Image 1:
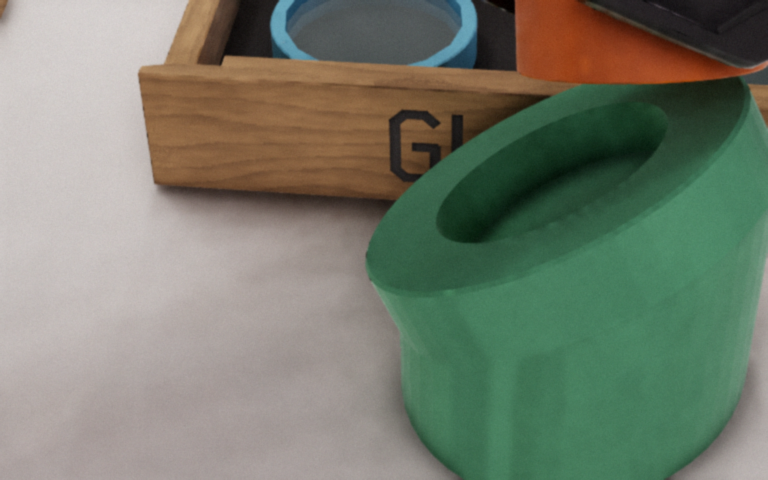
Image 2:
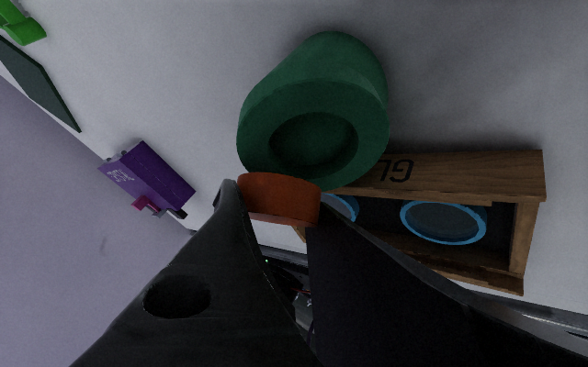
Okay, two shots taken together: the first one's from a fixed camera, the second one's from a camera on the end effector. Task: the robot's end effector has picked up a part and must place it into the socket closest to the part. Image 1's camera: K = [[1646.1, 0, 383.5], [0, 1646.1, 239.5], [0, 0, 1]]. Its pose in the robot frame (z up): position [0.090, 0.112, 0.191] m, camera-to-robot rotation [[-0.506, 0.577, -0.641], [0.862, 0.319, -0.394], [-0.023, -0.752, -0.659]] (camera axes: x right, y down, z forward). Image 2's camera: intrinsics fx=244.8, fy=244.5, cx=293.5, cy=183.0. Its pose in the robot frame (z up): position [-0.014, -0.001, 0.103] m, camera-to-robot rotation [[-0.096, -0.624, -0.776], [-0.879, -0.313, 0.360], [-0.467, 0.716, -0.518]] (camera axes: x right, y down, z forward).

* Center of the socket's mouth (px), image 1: (549, 170)
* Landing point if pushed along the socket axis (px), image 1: (665, 117)

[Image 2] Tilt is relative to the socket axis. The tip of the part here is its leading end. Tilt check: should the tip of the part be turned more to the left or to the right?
left

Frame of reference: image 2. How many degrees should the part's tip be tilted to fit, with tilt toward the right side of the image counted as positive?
-13°

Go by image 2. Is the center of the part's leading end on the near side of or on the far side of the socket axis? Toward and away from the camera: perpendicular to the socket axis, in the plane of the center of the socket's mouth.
Far side

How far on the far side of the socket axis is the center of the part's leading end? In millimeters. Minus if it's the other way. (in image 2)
11
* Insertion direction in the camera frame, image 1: [0.46, 0.82, 0.35]
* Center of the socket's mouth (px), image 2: (312, 150)
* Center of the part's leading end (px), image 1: (641, 67)
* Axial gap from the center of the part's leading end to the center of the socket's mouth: 9 mm
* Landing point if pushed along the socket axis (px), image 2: (279, 170)
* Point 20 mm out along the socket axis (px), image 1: (491, 54)
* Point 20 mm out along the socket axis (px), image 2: (318, 188)

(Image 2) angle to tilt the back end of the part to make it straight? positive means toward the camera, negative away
+23°

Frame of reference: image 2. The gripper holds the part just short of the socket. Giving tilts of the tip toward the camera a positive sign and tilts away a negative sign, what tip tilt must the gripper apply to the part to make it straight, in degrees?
-23°
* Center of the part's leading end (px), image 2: (279, 185)
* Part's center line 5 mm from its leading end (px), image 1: (641, 32)
